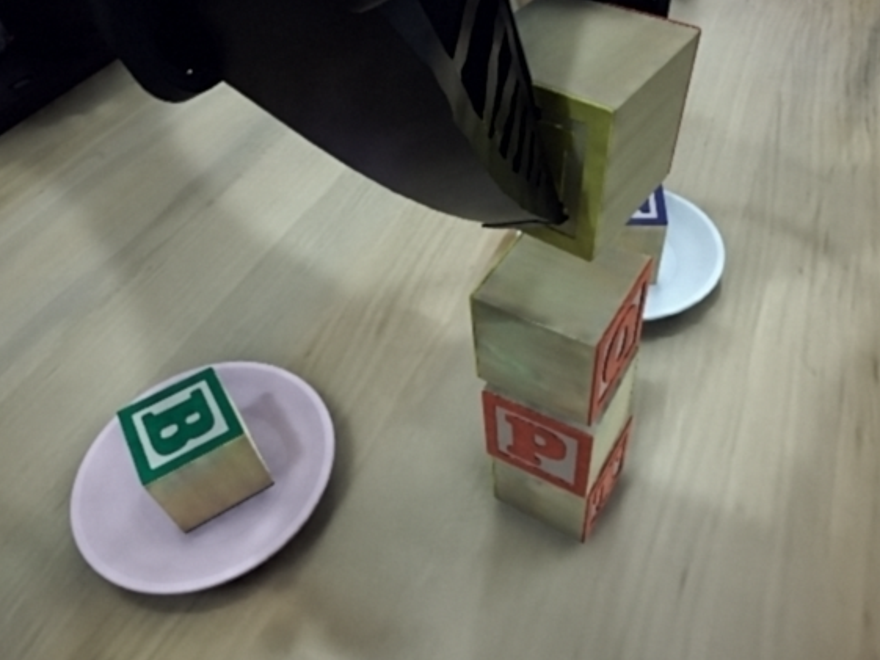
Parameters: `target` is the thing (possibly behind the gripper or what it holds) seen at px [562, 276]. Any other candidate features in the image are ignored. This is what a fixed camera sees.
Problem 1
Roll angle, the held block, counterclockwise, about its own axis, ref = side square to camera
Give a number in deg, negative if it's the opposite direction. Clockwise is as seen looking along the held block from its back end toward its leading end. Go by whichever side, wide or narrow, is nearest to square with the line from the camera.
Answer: -28

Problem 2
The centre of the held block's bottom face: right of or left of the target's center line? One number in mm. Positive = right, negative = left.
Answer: -0.5

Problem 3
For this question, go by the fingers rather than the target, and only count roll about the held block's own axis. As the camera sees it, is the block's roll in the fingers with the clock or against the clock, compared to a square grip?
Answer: with the clock

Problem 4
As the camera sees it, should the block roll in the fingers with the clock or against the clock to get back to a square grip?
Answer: against the clock

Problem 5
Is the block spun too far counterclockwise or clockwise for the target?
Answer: Clockwise

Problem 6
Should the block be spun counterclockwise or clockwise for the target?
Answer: Counterclockwise

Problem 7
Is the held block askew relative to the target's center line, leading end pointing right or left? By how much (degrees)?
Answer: 2° left

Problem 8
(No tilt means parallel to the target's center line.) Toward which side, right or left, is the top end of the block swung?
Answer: right
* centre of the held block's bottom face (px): (564, 189)
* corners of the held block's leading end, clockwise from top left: (456, 203), (542, 129), (669, 175), (591, 263)
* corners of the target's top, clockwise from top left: (532, 216), (655, 257), (600, 348), (467, 296)
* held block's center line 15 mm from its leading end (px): (570, 119)
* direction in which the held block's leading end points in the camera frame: [0.03, 0.66, 0.75]
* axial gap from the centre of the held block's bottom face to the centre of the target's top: 22.9 mm
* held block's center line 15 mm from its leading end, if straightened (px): (567, 119)
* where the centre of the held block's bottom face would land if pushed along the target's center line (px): (560, 275)
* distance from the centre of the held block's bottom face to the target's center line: 0.6 mm
